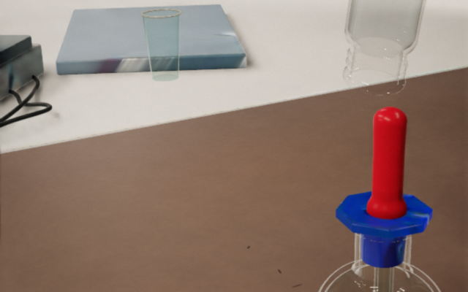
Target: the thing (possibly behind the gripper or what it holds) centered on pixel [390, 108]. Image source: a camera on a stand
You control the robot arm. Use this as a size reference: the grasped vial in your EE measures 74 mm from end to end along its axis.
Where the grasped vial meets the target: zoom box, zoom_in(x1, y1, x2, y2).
zoom_in(280, 0, 430, 150)
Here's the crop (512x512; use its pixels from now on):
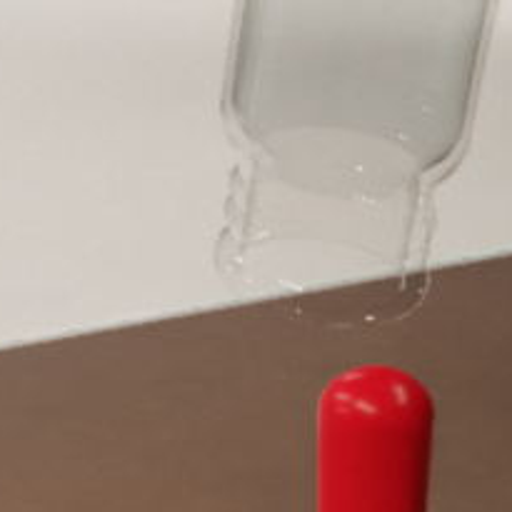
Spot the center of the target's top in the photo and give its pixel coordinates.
(377, 370)
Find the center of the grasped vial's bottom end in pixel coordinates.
(318, 279)
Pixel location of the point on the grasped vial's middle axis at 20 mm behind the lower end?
(347, 111)
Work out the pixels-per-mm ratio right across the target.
9.2
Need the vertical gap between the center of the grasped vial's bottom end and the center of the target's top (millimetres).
11
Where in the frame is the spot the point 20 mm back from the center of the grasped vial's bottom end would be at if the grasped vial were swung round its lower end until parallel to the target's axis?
(323, 99)
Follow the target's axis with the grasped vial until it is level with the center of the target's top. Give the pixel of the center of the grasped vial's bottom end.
(315, 376)
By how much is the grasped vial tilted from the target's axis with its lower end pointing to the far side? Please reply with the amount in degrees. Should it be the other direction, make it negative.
10.1
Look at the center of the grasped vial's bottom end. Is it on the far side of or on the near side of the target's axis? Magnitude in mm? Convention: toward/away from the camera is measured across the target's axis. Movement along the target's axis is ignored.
3 mm to the near side
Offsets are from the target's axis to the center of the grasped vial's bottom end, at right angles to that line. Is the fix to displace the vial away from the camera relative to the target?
Yes
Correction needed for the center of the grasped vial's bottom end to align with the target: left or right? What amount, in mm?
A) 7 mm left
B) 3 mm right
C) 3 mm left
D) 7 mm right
D
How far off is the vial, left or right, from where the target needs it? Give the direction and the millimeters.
7 mm left
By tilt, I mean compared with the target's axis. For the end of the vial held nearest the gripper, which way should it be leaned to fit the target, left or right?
left
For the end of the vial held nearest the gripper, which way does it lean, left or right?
right
